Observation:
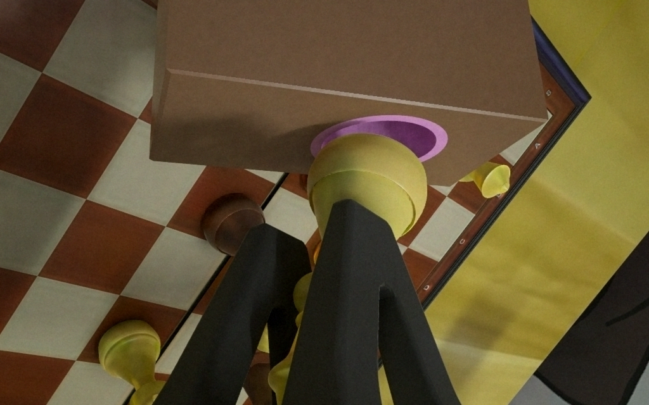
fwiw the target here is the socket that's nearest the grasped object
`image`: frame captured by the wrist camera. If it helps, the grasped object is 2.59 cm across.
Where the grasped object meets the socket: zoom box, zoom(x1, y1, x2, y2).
zoom(280, 50, 520, 290)
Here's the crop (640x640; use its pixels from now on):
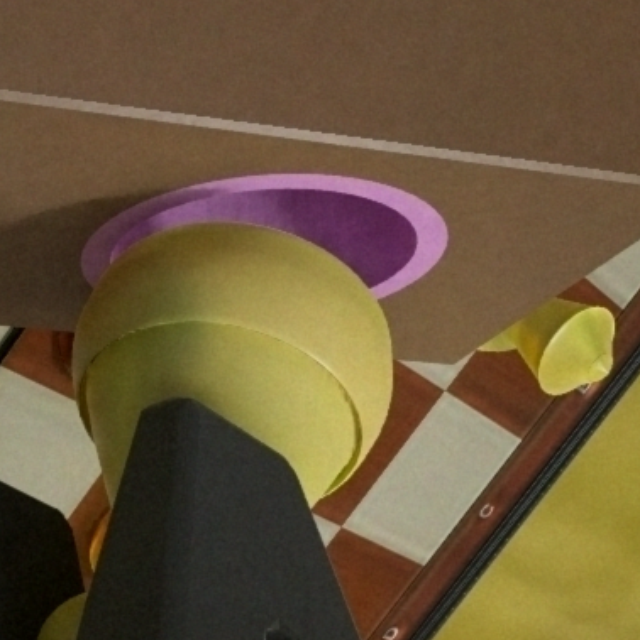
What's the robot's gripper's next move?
Tilt the grasped object's tail end 12.3° right and 23.6° away from the camera, pivoting on its leading end. Move the grasped object 2 mm right and 5 mm away from the camera. Then slide it straight in.
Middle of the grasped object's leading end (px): (241, 328)
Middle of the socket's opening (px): (262, 256)
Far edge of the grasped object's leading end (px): (236, 426)
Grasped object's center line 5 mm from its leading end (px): (230, 372)
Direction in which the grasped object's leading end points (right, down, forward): [0.22, -0.74, 0.64]
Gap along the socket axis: 8 mm
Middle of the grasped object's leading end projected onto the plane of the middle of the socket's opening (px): (234, 237)
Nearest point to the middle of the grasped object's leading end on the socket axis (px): (269, 346)
